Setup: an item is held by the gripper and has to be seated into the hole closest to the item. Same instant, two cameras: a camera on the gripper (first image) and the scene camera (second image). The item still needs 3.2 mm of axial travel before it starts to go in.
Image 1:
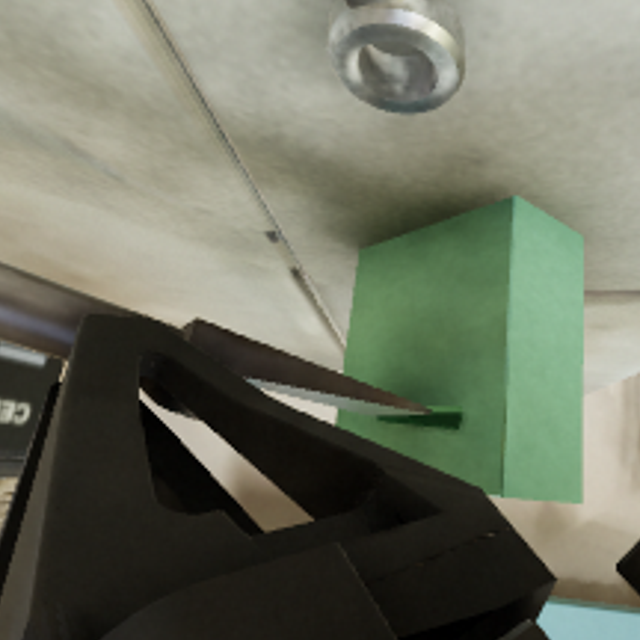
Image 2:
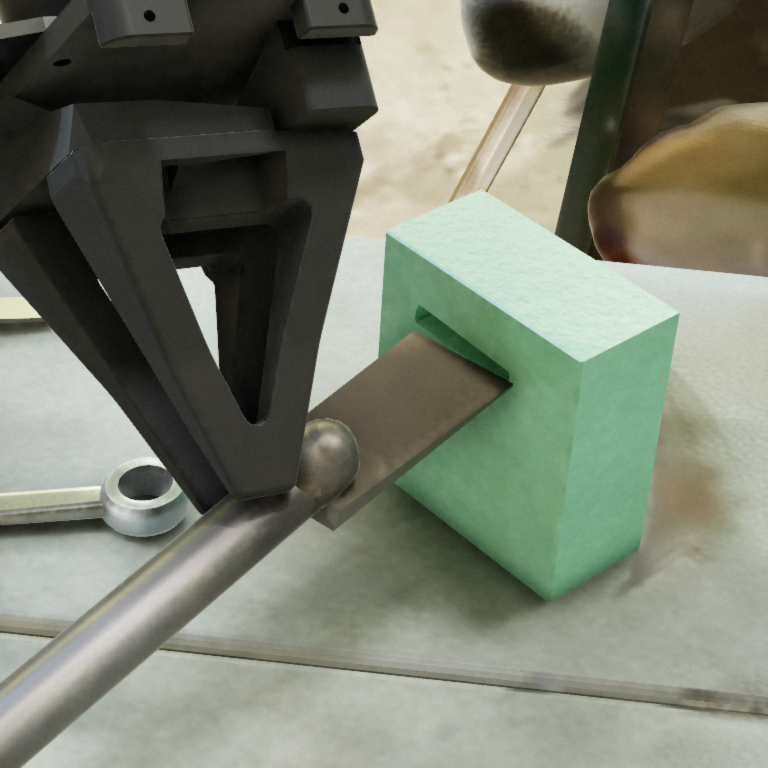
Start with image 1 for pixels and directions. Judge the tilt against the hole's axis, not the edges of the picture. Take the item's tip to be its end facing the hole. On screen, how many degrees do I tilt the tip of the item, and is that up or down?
6°, up
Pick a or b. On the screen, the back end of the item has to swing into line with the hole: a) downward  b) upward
a
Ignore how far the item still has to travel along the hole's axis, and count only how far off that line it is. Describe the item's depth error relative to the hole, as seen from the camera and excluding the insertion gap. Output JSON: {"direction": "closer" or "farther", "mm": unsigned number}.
{"direction": "farther", "mm": 3.9}
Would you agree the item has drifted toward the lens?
No
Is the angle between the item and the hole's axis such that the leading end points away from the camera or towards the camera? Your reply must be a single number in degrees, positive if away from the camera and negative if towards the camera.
-9
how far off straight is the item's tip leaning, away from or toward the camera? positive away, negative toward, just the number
-9°
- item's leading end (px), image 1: x=397, y=413
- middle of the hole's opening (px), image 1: x=416, y=417
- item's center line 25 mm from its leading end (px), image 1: x=315, y=387
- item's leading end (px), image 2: x=462, y=357
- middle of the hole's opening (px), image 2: x=461, y=344
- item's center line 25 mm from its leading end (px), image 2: x=395, y=413
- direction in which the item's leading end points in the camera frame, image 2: [0.65, -0.53, 0.55]
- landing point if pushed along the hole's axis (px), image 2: x=472, y=353
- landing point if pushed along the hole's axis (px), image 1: x=406, y=415
